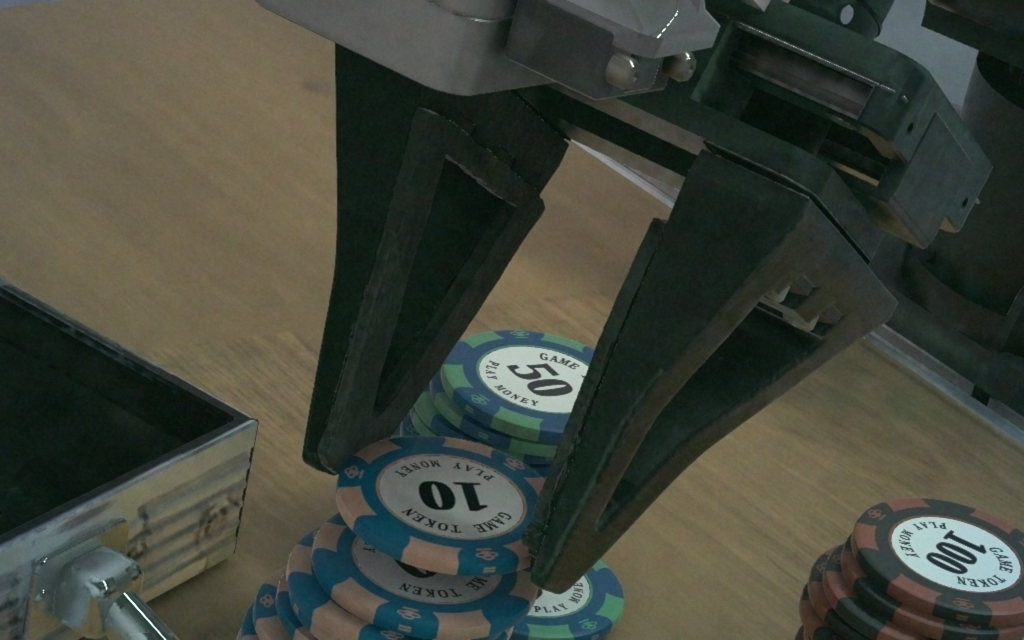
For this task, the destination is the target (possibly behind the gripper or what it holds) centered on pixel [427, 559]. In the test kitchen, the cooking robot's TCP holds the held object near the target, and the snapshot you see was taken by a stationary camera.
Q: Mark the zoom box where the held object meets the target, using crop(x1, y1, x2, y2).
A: crop(190, 210, 620, 640)
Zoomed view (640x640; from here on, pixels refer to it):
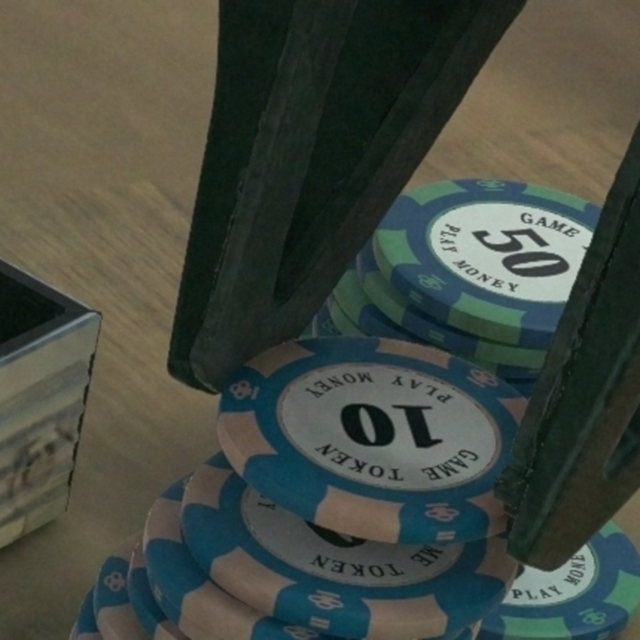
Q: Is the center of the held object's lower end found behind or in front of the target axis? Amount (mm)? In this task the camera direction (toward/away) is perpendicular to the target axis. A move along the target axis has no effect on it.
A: 3.5 mm behind
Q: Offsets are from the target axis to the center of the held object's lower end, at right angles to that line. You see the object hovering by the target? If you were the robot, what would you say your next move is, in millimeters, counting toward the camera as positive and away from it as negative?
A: +3.5 mm
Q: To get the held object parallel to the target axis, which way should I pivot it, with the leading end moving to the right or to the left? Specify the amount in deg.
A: 1 degree left
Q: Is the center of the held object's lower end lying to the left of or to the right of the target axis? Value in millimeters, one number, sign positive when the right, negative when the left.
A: 1.7
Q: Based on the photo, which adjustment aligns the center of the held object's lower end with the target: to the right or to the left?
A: left
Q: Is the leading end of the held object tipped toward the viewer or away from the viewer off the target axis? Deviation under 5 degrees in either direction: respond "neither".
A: neither
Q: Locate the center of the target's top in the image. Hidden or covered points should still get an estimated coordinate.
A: [353, 520]
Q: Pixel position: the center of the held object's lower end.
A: [384, 449]
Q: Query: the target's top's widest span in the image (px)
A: 342
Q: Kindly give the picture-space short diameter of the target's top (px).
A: 181
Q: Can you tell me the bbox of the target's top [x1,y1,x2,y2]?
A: [185, 427, 521, 619]
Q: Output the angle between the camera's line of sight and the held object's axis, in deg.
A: 57
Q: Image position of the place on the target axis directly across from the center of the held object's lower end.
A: [366, 461]
